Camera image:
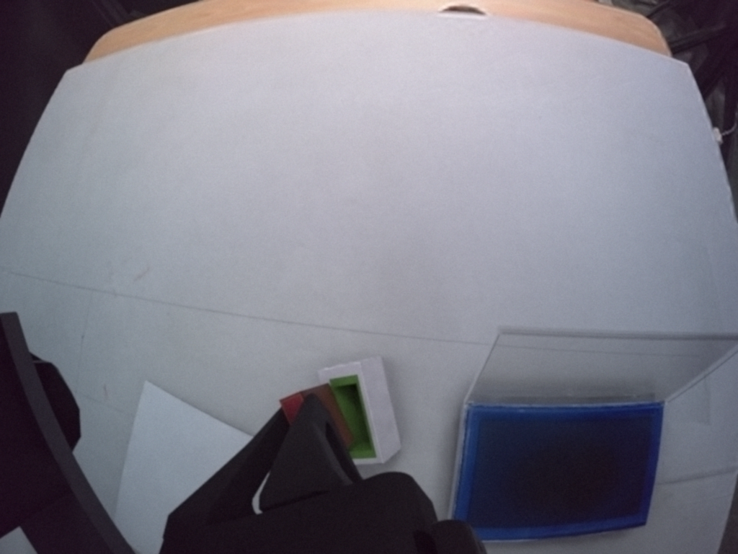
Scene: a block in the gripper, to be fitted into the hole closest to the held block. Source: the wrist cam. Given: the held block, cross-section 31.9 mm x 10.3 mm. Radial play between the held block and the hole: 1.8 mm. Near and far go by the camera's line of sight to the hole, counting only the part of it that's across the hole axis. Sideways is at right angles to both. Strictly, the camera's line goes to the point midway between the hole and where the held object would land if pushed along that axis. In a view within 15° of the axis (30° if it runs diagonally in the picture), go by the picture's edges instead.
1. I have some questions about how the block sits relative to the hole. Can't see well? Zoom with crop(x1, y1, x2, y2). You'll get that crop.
crop(260, 340, 400, 480)
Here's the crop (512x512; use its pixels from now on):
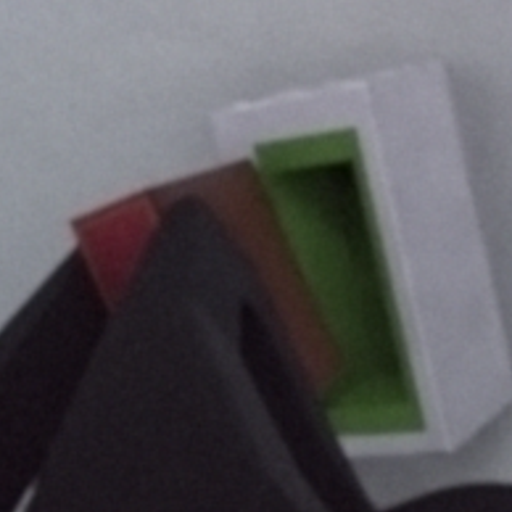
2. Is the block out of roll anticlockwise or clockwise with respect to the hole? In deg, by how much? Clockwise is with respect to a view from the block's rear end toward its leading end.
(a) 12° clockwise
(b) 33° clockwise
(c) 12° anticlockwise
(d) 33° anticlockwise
c
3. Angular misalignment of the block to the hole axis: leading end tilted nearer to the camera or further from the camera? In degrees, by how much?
18° further
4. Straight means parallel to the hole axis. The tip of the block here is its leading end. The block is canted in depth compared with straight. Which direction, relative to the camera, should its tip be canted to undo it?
Toward the camera
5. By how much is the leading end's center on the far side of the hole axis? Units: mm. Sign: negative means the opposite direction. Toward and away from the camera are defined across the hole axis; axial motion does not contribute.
+6.3
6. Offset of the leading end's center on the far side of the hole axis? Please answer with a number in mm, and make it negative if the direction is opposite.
+6.3
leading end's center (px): (266, 273)
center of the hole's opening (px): (338, 288)
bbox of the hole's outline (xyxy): [268, 158, 410, 409]
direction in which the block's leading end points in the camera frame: [0.17, 0.19, 0.97]
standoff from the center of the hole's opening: 4.7 mm
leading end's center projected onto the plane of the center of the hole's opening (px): (284, 265)
